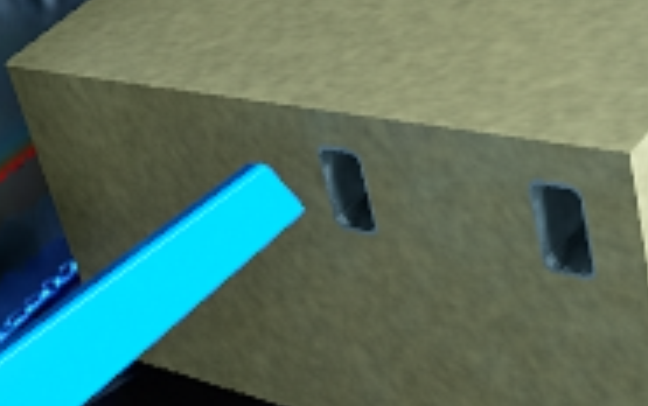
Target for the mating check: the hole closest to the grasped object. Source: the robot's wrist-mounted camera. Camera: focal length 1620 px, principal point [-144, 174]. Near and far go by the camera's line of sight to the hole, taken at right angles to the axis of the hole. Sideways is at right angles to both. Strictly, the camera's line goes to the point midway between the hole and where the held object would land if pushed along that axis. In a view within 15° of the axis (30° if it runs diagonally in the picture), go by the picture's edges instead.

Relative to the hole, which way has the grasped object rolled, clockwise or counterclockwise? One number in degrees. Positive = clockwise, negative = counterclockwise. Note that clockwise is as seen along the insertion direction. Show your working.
Across its leading end, its midline runs from [265, 153] to [299, 211]
Matched to the hole, that would run from [271, 155] to [293, 209]
So it's rolled about 16° counterclockwise
So: -16
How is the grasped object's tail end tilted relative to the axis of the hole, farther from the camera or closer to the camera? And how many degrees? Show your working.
If it were straight, the grasped object would be seen about 51° from end-on
It's seen about 66° from end-on
Its tail end leans 66 - 51 = 15° farther from the camera, so its leading end points closer to the camera
So: 15 degrees farther
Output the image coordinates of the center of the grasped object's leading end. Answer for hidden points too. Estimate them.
[282, 182]
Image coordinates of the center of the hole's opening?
[347, 190]
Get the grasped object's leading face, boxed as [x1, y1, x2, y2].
[260, 153, 304, 211]
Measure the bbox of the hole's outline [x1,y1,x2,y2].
[320, 149, 374, 230]
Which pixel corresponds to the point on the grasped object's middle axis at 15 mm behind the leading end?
[153, 286]
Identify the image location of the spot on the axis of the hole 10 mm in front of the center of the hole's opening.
[281, 252]
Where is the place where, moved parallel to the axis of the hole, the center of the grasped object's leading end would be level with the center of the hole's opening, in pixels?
[325, 143]
